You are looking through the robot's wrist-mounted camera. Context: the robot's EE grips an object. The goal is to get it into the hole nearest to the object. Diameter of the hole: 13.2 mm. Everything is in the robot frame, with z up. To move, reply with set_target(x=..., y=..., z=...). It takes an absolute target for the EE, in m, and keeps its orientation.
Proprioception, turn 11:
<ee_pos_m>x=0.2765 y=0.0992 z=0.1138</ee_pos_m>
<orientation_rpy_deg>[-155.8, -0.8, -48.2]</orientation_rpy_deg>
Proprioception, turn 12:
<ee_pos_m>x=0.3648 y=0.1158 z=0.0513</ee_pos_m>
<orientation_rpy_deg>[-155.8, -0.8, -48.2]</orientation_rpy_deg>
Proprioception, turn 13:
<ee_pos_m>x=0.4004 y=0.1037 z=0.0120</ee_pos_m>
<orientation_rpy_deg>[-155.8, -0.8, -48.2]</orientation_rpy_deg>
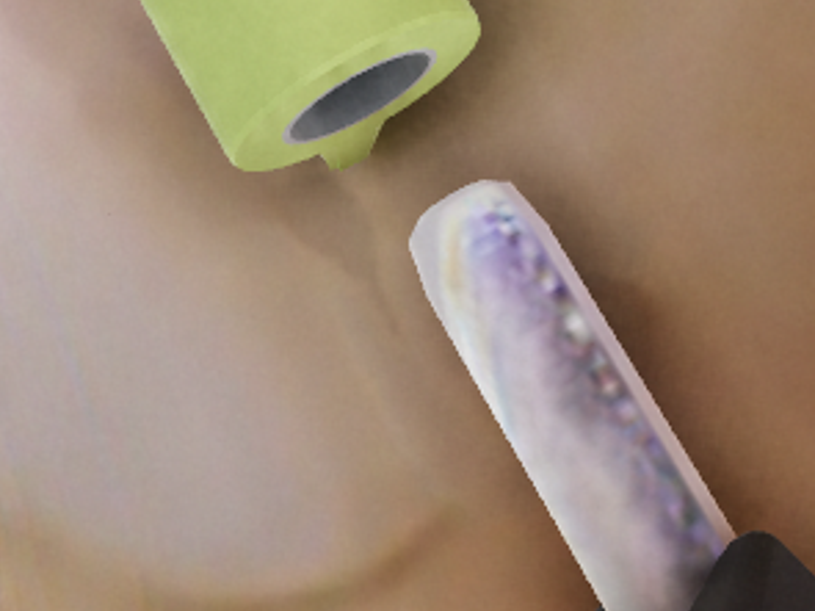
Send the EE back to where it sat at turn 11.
set_target(x=0.2765, y=0.0992, z=0.1138)
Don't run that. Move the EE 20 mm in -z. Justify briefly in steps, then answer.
Now at x=0.4004 y=0.1037 z=0.0120
Move by x=0.0000 y=0.0000 z=-0.0200
x: 0.4004 + 0.0000 = 0.4004
y: 0.1037 + 0.0000 = 0.1037
z: 0.0120 - 0.0200 = -0.0080
Answer: set_target(x=0.4004, y=0.1037, z=-0.0080)
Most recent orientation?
[-155.8, -0.8, -48.2]
